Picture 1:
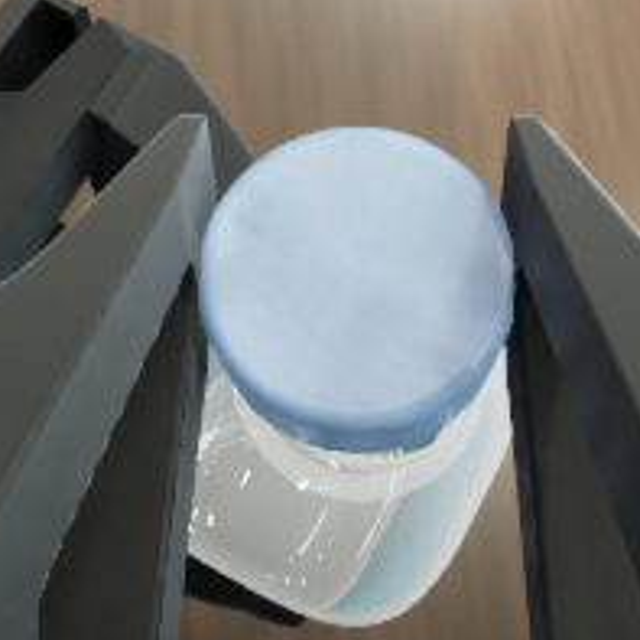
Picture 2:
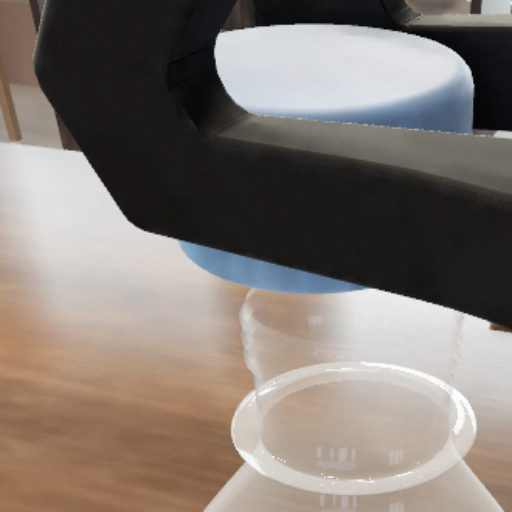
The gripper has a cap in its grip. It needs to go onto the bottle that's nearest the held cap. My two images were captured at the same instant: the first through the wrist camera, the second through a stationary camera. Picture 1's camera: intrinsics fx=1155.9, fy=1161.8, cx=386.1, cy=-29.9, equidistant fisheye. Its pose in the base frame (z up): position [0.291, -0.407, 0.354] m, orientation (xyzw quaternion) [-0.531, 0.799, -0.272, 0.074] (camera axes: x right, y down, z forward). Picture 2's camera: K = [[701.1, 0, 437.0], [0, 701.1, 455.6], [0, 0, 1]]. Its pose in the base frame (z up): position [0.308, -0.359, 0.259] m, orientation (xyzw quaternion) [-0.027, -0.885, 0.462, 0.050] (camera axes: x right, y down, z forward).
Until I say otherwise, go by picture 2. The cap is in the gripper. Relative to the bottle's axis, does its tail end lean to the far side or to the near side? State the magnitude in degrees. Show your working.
If it were straight, the cap would be seen about 73° from end-on
It's seen about 65° from end-on
Its tail end leans 73 - 65 = 8° to the near side, so its lower end points to the far side
Answer: near side, 8°

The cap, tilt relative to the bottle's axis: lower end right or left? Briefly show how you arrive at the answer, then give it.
Lower end at (325, 222)
10 mm back along its center line: (315, 124)
If it were straight, that would be at (322, 121)
The difference has a component of 6.2 px left
At about 10.28 px/mm, that's 6.2 / 10.28 = 0.6 mm
Its tail end leans asin(0.6 / 10) = 3° that way, so its lower end points right
Answer: right

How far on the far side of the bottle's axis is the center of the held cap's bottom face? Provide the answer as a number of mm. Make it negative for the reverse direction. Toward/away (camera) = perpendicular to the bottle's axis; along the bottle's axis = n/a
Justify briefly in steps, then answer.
Picture 2: lower end at (325, 222), bottle at (355, 303)
Picture 1: lower end at (358, 311), bottle at (381, 348)
Let g be the gap along the axis, d the offset away from picture 2's camera, and s the offset to the right in picture 2
s ≈ -3.2 mm
In picture 2 it looks 8.4 mm out along the axis: 0.92 g + 0.38 d + 0.01 s = 8.4
In picture 1 it looks 1.7 mm out along the axis: 0.27 g + 0.86 d - 0.44 s = 1.7
Solving: g = 10.4 mm, d = -2.9 mm
Answer: -2.9

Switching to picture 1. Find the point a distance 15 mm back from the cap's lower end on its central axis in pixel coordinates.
(356, 273)

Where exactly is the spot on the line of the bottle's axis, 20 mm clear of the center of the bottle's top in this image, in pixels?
(414, 304)

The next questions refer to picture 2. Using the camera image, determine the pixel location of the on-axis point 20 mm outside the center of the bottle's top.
(354, 121)

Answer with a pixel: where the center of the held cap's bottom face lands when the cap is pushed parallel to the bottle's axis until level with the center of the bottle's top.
(327, 312)

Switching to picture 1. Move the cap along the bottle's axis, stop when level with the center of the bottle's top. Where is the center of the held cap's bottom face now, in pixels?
(345, 334)

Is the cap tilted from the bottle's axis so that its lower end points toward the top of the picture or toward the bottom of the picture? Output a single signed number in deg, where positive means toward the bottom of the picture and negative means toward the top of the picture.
-1

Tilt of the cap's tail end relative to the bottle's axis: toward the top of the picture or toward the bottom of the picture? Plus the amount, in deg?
down, 1°
